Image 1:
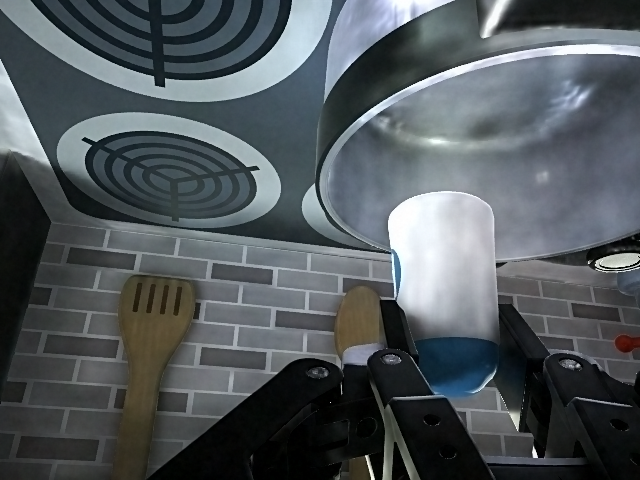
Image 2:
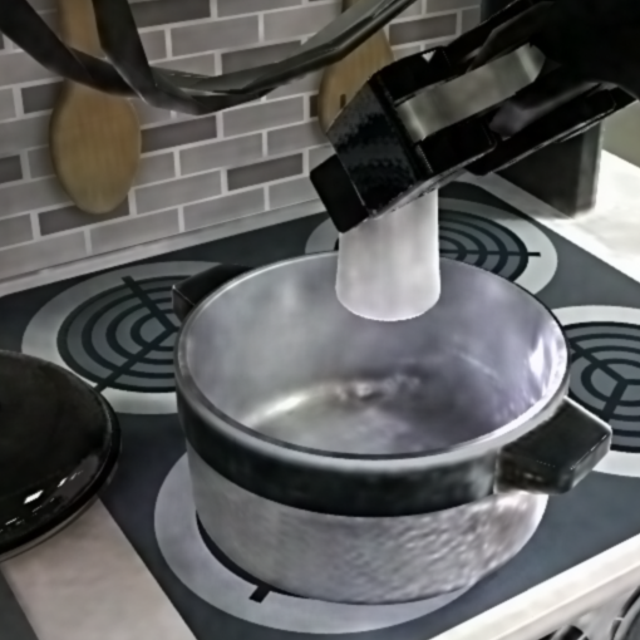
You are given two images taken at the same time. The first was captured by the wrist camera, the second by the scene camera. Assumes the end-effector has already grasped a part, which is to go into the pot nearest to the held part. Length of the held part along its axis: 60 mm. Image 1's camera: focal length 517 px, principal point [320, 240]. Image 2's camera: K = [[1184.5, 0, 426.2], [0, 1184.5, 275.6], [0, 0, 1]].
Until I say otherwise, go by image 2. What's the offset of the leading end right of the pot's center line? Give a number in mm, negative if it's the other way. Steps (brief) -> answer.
Leading end at [388, 297], pot at [374, 338]
Gap along the axis ≈ 1.4 mm
Pushed straight in, it lands at [387, 301]
Its miss has a component of 13.1 px right
Scale that way ≈ 3.1 px/mm
Offset = 13.1 / 3.1 = 4.2 mm
Answer: 4.2

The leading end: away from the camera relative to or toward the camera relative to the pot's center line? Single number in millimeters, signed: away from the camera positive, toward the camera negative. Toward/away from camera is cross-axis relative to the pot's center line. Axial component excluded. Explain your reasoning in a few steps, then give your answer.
Image 2: leading end at [388, 297], pot at [374, 338]
Image 1: leading end at [439, 213], pot at [511, 191]
Let g be the gap along the axis, d the offset away from image 2's camera, and s the offset to the right in image 2
s ≈ 4.2 mm
In image 2 it looks 13.8 mm out along the axis: 0.85 g + 0.53 d = 13.8
In image 1 it looks -23.4 mm across the axis (right is positive): -0.93 d - 0.37 s = -23.4
Solving: g = 1.6 mm, d = 23.5 mm
Answer: 23.5

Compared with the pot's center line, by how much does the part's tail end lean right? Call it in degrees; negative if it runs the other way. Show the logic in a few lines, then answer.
Leading end at [388, 297]
20 mm back along its center line: [388, 243]
If it were straight, that would be at [389, 243]
The difference has a component of 0.5 px left
At about 3.1 px/mm, that's 0.5 / 3.1 = 0.2 mm
Its tail end leans asin(0.2 / 20) = 1° that way, so its leading end points right
Answer: -1

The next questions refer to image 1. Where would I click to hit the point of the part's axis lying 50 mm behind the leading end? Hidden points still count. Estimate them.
[450, 362]

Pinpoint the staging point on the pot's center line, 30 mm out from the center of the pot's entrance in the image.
[523, 281]

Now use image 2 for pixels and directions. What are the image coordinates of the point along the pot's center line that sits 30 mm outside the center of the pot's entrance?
[375, 254]

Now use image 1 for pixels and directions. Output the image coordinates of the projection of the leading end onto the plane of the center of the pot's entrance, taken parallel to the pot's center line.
[438, 209]

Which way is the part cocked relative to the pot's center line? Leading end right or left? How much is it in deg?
0°
